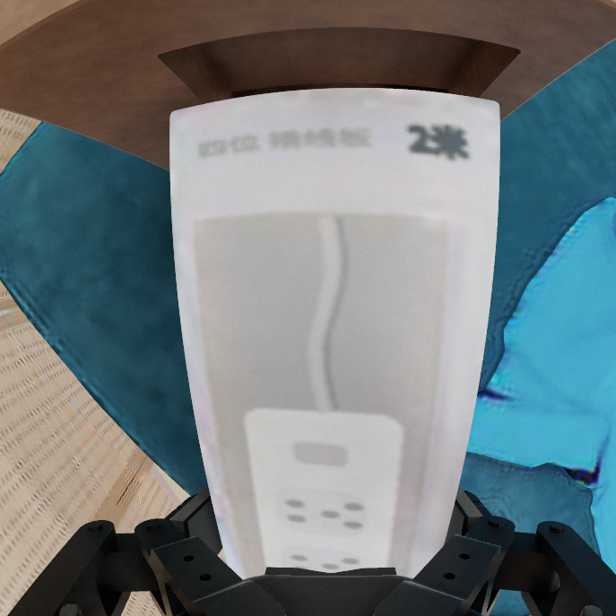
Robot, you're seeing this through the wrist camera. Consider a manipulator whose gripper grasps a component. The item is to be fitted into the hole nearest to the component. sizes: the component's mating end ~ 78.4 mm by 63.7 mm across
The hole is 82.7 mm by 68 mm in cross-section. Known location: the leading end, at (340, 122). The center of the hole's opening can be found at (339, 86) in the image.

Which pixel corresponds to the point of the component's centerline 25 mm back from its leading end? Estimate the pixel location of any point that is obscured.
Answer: (339, 197)
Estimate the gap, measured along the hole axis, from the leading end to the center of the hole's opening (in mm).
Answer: 11.1
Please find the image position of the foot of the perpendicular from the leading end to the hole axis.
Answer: (340, 117)
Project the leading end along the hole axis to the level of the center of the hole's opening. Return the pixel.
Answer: (339, 93)
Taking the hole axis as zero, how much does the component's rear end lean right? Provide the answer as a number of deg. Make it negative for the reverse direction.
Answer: -1.4
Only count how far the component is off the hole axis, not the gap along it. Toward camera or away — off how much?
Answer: 4.7 mm away from the camera.
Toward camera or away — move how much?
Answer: 4.7 mm toward the camera.
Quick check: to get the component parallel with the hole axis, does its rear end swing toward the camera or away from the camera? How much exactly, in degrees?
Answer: 4.2 degrees toward
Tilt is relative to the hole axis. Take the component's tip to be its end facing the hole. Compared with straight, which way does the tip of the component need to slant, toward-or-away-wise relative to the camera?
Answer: Away from the camera
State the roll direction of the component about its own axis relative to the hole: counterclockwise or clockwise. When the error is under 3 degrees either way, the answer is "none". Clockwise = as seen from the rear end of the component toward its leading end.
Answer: counterclockwise
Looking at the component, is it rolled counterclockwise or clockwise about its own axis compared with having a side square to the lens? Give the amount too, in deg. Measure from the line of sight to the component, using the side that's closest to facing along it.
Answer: 6.0 degrees counterclockwise
